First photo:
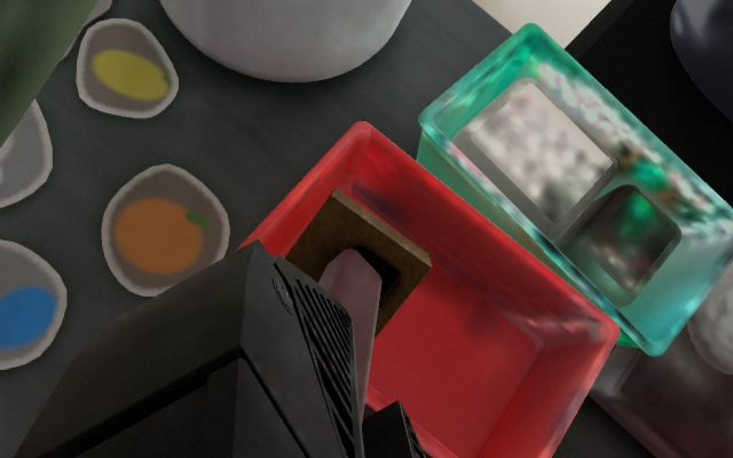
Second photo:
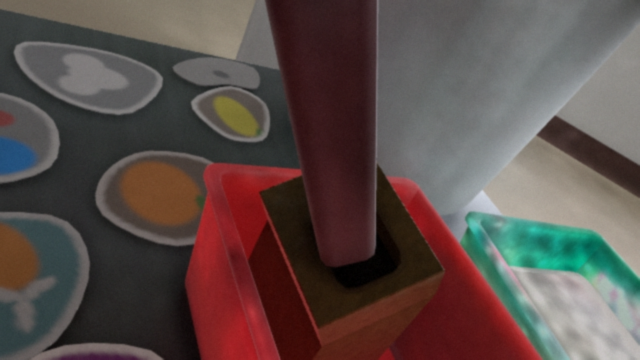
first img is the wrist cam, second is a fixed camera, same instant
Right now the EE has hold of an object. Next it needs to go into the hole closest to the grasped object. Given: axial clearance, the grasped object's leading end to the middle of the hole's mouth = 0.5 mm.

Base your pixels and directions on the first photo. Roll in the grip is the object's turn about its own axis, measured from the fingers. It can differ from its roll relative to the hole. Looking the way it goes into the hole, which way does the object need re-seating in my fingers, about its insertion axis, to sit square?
Clockwise

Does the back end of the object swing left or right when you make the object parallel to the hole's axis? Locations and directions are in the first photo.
Right

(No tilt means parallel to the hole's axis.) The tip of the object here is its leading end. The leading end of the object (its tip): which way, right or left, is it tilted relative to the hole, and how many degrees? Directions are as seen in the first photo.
Right, 2°

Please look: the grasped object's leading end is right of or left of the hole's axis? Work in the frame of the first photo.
Left

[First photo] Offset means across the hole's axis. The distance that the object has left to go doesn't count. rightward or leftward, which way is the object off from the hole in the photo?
leftward

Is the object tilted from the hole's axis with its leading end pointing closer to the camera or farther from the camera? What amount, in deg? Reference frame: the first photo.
0°

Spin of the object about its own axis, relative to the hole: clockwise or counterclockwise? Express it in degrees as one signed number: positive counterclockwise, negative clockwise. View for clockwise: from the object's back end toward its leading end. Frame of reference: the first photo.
-11

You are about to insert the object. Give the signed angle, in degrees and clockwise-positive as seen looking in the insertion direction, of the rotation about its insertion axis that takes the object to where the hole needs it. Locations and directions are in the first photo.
-11°

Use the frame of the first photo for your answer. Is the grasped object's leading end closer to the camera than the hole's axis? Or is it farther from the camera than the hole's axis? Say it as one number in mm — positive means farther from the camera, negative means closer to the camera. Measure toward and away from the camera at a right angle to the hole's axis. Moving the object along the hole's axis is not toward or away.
0
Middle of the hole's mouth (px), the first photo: (366, 278)
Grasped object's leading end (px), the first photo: (352, 276)
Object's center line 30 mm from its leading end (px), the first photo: (344, 303)
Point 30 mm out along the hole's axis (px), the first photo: (363, 306)
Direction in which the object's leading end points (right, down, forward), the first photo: [0.07, -0.22, 0.97]
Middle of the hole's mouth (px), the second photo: (357, 243)
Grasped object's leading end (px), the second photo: (342, 233)
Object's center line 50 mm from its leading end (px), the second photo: (330, 117)
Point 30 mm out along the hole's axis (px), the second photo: (358, 188)
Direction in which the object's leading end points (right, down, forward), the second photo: [0.09, 0.57, 0.82]
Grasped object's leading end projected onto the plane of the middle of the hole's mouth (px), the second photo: (342, 234)
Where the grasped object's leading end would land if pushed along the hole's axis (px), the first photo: (353, 276)

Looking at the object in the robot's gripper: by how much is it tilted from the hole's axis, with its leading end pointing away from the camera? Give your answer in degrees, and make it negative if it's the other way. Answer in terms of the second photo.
-2

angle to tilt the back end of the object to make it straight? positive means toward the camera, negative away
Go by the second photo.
+2°
